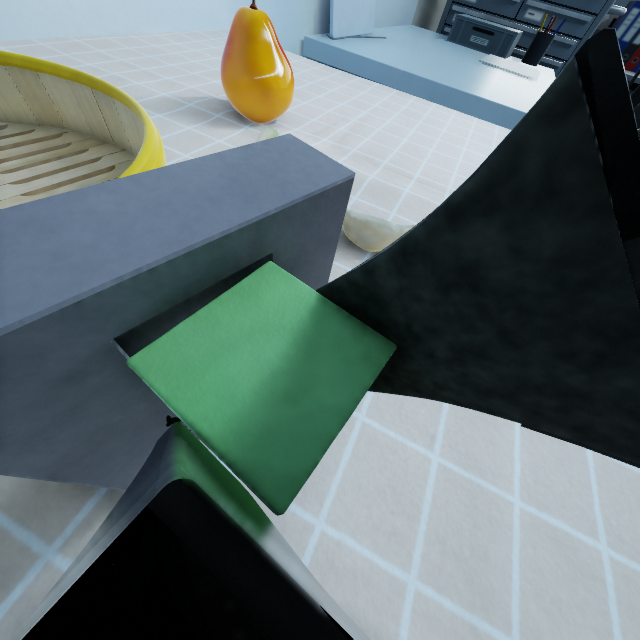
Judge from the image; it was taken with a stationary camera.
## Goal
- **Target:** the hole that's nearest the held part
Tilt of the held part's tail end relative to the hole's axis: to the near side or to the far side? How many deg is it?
far side, 1°
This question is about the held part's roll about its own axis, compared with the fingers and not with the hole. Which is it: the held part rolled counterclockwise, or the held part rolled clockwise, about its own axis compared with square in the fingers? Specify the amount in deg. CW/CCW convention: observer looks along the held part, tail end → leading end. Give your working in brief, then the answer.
Across its leading end, its midline runs from [157, 397] to [270, 303]
Square in the fingers, that would run from [156, 396] to [270, 304]
So it's rolled about 1° counterclockwise
Answer: counterclockwise, 1°
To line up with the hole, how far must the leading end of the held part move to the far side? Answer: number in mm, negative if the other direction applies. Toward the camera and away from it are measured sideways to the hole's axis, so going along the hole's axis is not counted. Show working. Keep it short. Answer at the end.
Leading end at [221, 344], hole at [218, 335]
Gap along the axis ≈ 6.7 mm
Pushed straight in, it lands at [205, 326]
Its miss has a component of 14.3 px to the near side
Scale that way ≈ 2.03 px/mm
Offset = 14.3 / 2.03 = 7.0 mm
Answer: 7.0
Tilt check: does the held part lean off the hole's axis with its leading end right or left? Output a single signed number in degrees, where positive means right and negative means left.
-6
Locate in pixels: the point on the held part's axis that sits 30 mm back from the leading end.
[317, 424]
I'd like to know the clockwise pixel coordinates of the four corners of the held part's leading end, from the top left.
[120, 361], [270, 258], [271, 335], [179, 418]
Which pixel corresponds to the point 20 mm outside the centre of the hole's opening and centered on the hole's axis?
[265, 385]
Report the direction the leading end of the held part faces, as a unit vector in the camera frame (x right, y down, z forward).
[-0.79, -0.56, 0.26]
